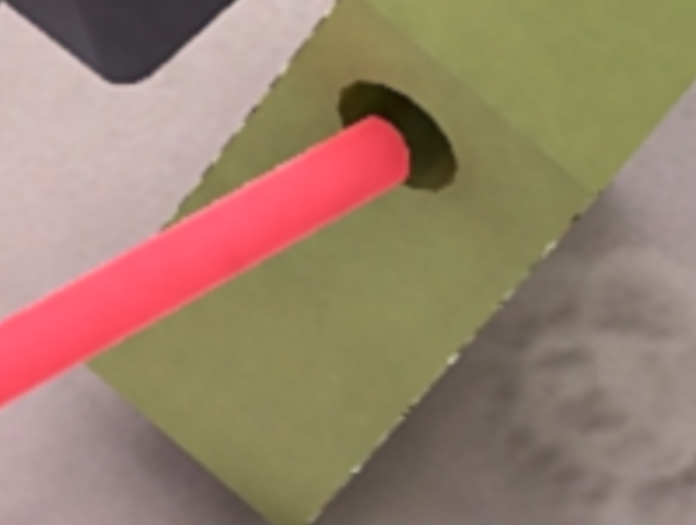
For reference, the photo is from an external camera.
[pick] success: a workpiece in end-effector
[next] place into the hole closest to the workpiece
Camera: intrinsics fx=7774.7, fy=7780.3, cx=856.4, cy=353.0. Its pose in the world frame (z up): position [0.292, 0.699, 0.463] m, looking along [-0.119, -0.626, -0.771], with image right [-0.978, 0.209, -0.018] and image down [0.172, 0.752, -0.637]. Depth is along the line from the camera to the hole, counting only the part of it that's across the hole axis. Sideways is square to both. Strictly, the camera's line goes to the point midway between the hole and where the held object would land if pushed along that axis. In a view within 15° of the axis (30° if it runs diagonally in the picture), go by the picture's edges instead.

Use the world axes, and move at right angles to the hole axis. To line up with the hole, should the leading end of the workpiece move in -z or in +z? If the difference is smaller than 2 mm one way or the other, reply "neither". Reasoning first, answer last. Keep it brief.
Move right ≈ -0.1 mm, along [-0.63, 0.61, -0.48]
Move away from the camera ≈ 0.4 mm, along [0.34, -0.33, -0.88]
z: -0.1 × -0.48 + 0.4 × -0.88 = -0.3 mm
Answer: neither
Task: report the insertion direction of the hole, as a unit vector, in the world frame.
[-0.70, -0.72, 0.00]
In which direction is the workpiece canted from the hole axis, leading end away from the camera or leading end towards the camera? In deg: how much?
away, 4°
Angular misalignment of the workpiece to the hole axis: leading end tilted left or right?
right
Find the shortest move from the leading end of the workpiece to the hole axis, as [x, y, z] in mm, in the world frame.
[0.2, -0.2, -0.4]
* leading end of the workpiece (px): (388, 147)
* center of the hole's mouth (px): (397, 136)
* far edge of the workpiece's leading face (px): (374, 162)
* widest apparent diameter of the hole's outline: 146 px
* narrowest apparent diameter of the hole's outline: 74 px
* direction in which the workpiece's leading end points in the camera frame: [0.69, -0.42, 0.58]
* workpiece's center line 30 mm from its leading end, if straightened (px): (125, 449)
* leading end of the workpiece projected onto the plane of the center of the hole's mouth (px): (400, 134)
